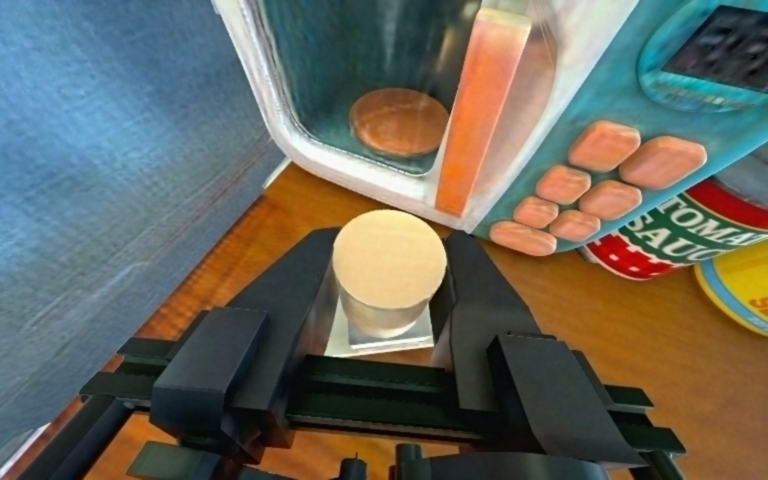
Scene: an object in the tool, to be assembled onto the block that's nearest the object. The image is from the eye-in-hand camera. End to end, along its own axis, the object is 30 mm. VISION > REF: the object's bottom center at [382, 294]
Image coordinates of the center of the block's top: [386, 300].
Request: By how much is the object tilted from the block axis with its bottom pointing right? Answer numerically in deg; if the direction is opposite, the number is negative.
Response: -0.8
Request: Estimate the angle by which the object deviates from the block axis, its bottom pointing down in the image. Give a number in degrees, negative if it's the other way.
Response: 5.3
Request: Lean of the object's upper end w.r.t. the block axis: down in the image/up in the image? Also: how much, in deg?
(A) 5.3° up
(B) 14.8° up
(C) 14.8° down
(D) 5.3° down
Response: A
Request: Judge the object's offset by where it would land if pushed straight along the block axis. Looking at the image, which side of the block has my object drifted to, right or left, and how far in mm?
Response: Left, 2.1 mm
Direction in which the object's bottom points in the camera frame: [-0.07, 0.56, 0.83]
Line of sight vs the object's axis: 21.3°
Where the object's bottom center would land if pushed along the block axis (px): [381, 300]
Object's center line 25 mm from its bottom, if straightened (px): [387, 269]
